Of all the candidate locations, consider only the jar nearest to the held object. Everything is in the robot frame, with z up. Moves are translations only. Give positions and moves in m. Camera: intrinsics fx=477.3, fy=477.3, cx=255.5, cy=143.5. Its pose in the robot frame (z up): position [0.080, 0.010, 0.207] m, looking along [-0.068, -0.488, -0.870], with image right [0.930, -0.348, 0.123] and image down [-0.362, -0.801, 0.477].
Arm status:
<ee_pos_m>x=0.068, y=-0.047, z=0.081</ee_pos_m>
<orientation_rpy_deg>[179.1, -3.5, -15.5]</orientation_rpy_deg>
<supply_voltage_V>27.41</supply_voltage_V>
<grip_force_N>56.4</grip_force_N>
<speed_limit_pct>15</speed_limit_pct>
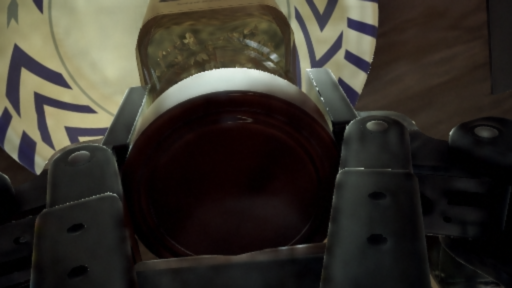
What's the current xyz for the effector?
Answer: x=0.068, y=-0.047, z=0.081
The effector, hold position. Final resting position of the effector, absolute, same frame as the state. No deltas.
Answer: x=0.068, y=-0.047, z=0.081
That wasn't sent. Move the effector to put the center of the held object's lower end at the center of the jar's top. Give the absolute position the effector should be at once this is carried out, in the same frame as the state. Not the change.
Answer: x=0.067, y=-0.047, z=0.067
